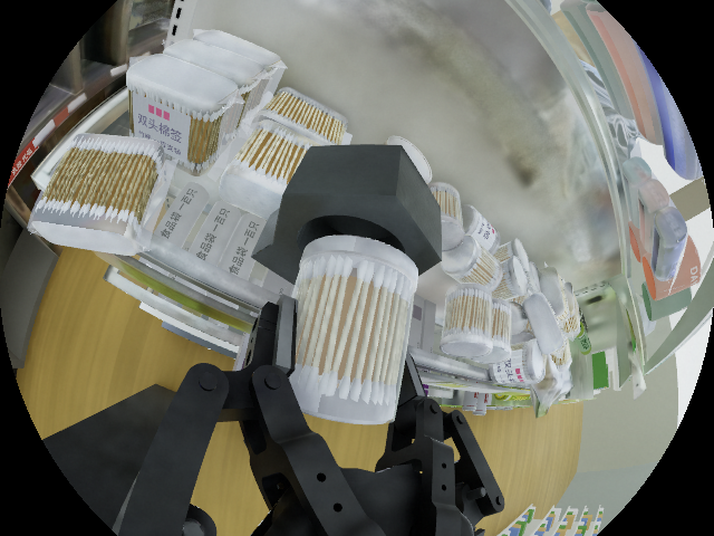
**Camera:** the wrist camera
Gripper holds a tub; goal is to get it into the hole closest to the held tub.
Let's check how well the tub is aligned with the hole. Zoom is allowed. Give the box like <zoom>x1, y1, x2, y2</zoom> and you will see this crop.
<zoom>190, 110, 540, 460</zoom>
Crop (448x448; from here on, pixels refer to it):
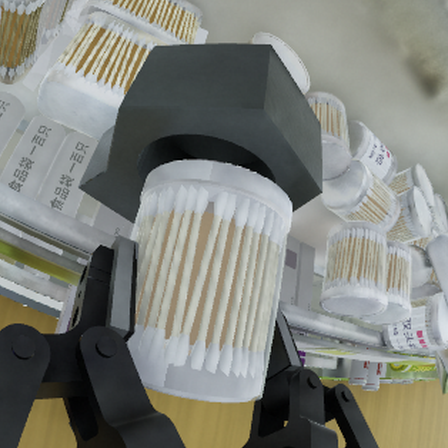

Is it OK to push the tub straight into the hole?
No. Tilt the tub's tail end 4.5° toward the camera, pivoting on its leading end. Move the tub 6.7 mm left and 2.9 mm away from the camera. Then guide it straight in.
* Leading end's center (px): (217, 200)
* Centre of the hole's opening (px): (205, 183)
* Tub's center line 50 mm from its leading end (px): (191, 326)
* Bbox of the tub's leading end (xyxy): [146, 157, 292, 229]
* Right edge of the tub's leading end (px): (288, 216)
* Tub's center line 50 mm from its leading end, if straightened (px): (191, 325)
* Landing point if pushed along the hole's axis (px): (221, 183)
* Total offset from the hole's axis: 7.3 mm
